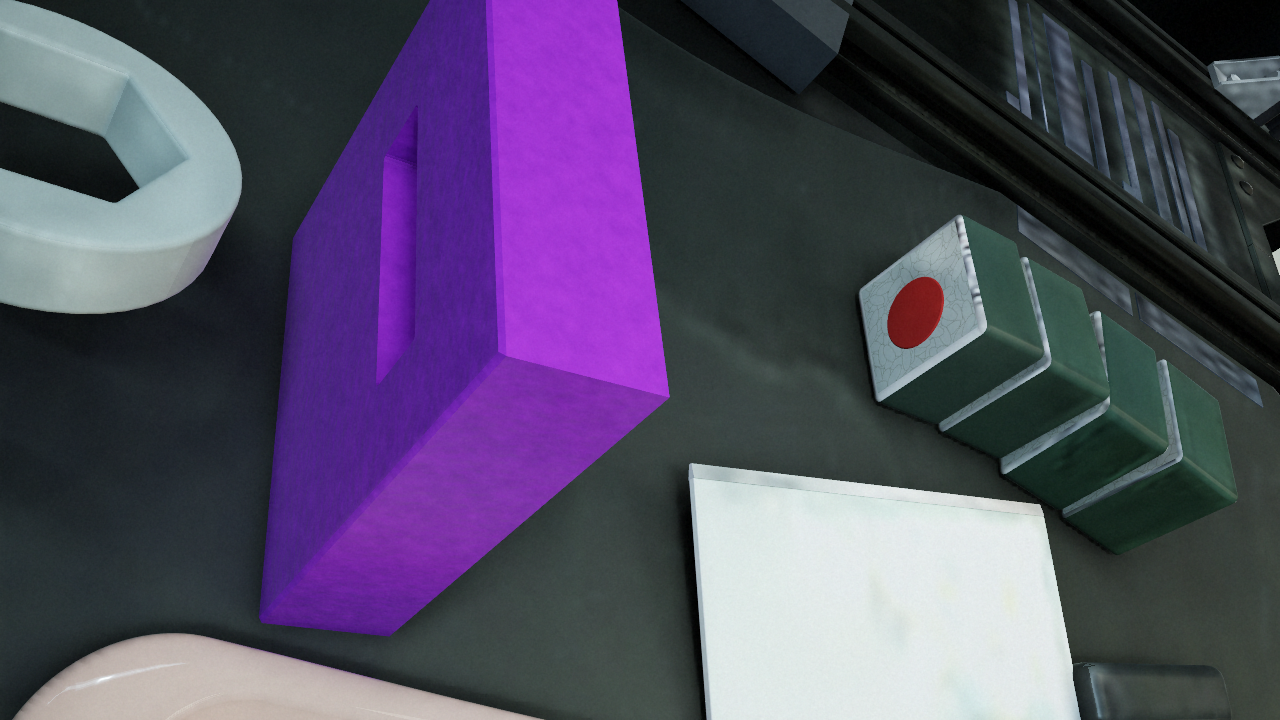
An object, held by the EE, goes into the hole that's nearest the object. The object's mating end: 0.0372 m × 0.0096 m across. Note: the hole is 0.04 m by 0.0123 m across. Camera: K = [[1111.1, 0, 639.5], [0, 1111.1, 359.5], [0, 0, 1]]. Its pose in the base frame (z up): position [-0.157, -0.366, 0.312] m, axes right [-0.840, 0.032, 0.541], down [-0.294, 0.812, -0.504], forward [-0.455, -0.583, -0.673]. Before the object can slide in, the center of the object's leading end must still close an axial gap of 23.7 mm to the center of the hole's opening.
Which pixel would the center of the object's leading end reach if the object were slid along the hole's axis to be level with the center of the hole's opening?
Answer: (425, 267)
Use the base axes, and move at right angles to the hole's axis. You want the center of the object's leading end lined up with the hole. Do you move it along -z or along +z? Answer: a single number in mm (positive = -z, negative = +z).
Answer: +9.0
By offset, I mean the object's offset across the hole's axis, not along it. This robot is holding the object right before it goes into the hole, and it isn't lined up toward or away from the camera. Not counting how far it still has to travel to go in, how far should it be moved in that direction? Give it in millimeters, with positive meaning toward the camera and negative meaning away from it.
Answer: -14.1 mm
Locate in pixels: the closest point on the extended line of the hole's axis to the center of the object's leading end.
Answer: (215, 184)
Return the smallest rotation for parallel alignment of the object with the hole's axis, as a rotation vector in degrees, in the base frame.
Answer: [0, 4, 0]
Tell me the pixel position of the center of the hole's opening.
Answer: (397, 239)
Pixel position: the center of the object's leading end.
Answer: (227, 210)
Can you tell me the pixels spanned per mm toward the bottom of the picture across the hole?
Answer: 7.5
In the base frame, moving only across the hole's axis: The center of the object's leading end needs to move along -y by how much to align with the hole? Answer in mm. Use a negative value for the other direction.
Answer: +11.1
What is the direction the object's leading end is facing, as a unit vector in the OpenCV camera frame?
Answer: [0.80, 0.26, 0.55]
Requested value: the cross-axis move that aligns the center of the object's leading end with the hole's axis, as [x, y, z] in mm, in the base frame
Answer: [0.9, -11.1, -9.0]
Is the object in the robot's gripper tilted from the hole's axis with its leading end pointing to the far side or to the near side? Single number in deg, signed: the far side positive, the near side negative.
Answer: +3
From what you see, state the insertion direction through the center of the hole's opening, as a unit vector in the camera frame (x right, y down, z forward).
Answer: [0.83, 0.23, 0.50]
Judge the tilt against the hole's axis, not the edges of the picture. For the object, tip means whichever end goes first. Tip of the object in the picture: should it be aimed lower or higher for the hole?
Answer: higher
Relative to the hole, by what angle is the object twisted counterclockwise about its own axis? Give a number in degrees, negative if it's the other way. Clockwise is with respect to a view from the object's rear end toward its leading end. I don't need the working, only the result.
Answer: +14
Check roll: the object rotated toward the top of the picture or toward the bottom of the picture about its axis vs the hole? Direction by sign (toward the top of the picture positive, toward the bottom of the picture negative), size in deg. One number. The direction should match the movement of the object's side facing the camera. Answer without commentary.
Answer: +14
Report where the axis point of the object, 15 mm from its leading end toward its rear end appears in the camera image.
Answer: (84, 162)
